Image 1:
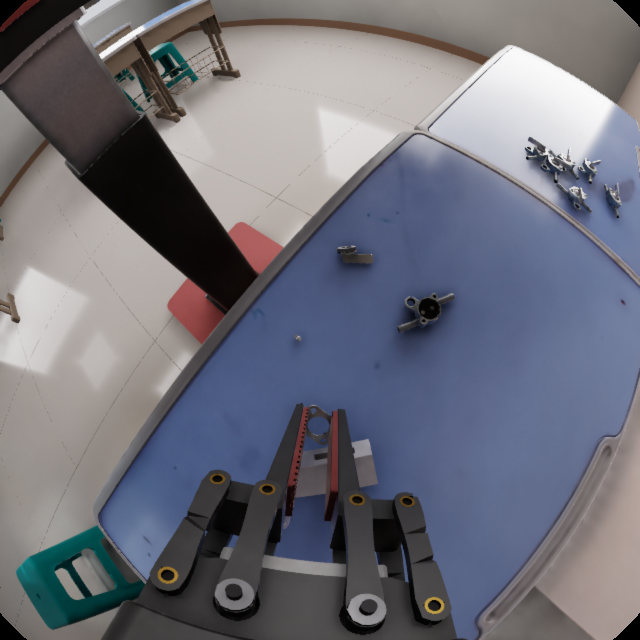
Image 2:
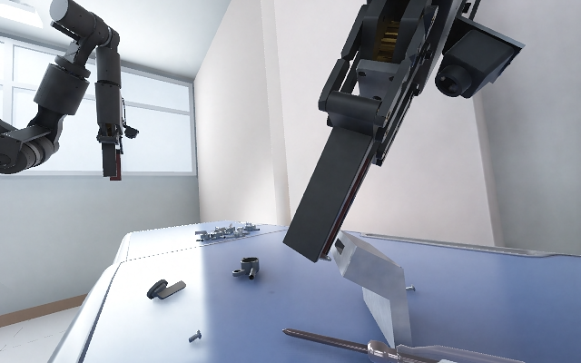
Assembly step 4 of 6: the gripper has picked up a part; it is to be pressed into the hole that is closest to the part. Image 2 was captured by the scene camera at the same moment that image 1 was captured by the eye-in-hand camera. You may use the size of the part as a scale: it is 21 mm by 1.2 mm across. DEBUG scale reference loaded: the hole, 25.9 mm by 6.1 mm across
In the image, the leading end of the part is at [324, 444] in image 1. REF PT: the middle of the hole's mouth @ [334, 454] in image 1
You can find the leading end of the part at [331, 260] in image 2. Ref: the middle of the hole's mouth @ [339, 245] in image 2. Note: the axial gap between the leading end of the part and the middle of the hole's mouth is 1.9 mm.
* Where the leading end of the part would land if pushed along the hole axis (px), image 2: [334, 261]
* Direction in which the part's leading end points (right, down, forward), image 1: [0.26, 0.95, 0.18]
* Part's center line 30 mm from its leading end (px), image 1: [312, 405]
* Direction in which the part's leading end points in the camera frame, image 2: [0.91, 0.41, -0.06]
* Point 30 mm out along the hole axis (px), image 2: [297, 225]
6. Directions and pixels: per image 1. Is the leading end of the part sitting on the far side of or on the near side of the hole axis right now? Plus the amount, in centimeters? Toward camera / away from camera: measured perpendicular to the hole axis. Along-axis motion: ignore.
Far side, 1.02 cm
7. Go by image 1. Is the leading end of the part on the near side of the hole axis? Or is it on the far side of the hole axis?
Far side
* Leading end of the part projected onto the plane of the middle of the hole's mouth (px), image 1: [325, 446]
